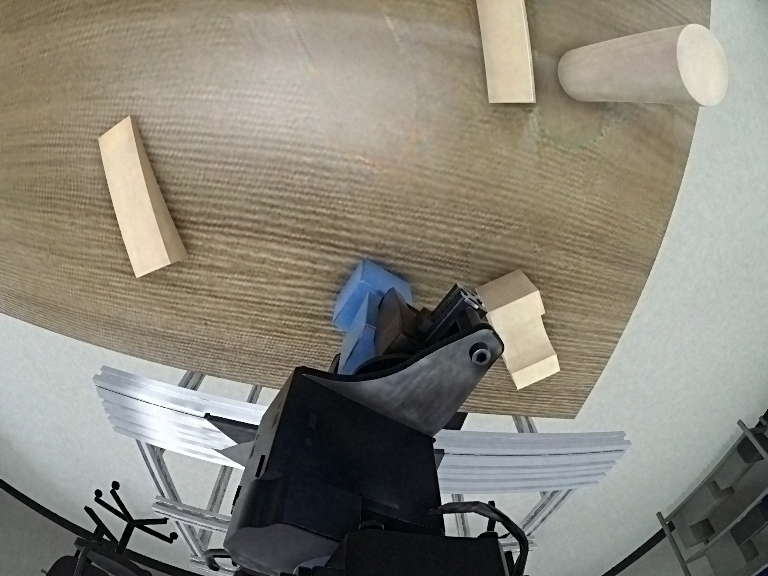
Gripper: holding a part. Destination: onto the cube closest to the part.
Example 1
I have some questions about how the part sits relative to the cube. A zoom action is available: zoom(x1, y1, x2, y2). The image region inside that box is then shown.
zoom(260, 220, 470, 430)
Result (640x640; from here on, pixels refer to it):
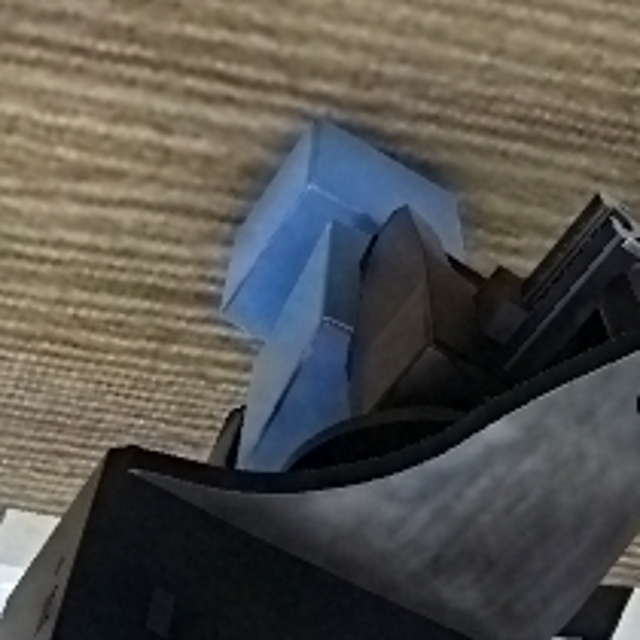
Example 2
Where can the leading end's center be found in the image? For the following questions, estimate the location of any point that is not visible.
(374, 332)
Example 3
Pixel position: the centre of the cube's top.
(341, 296)
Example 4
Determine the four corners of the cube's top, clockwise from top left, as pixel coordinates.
(307, 179), (471, 273), (372, 399), (215, 317)
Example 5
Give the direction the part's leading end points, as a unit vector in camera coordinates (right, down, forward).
[0.00, -0.42, 0.91]
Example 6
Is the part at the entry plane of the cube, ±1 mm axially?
No
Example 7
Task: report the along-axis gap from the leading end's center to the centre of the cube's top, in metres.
0.0107 m
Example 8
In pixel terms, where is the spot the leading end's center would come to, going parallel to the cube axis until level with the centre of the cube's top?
(374, 297)
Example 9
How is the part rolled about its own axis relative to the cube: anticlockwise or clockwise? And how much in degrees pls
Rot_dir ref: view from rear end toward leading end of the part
Anticlockwise, 6°
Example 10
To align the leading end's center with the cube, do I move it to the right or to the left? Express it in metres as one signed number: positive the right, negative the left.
-0.0053
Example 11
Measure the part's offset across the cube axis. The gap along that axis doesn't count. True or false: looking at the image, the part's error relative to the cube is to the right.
True
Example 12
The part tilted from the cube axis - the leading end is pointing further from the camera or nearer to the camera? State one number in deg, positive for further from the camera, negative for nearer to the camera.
+1
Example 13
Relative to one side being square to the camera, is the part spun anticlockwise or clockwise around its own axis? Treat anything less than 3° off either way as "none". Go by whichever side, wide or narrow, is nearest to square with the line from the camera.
Clockwise
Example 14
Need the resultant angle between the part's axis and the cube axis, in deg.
2°
